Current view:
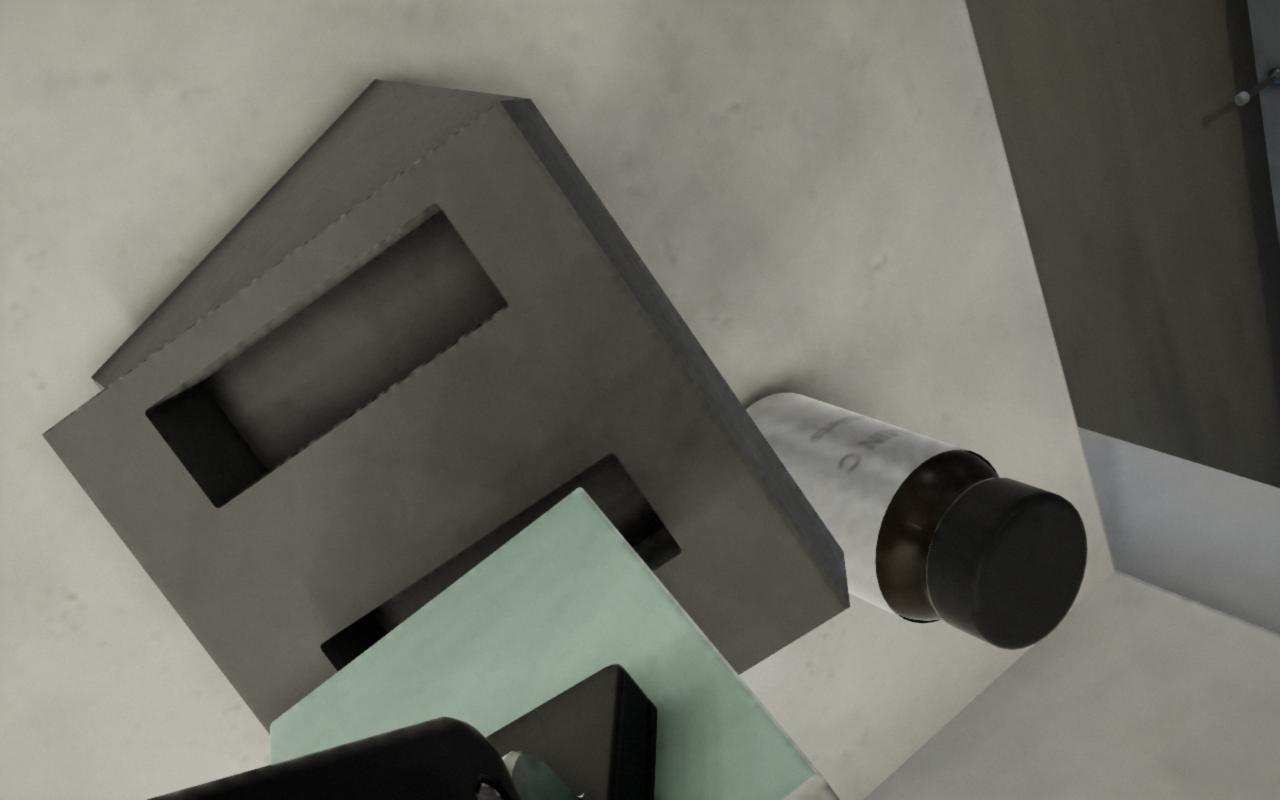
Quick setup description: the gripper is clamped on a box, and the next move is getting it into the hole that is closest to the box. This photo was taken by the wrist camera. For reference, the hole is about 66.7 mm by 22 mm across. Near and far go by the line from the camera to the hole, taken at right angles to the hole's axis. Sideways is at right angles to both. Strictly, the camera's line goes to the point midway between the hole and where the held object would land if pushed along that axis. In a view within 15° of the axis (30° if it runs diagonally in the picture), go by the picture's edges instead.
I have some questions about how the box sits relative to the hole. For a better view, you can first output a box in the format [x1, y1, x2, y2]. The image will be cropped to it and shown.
[150, 70, 880, 800]
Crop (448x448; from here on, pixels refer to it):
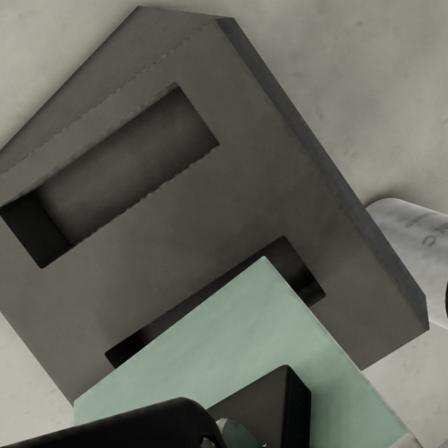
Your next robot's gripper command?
Tilt the box's back end 15° to the left and 11° further from the camera, pivoting on its leading end. Move the box 1.4 mm to the right and 2.6 mm nearer to the camera. Then push it straight in.
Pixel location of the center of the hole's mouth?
(213, 325)
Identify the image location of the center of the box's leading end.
(191, 353)
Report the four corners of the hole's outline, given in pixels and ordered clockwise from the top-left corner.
(103, 353), (283, 234), (327, 295), (146, 410)
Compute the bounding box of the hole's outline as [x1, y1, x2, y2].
[103, 234, 327, 410]
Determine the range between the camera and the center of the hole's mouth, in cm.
27.6 cm
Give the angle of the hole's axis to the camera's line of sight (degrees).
22°
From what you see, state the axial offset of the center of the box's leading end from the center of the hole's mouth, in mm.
19.4 mm
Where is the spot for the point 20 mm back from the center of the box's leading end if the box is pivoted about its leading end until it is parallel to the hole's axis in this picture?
(174, 382)
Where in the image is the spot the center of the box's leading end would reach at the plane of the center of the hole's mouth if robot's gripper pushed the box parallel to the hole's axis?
(205, 329)
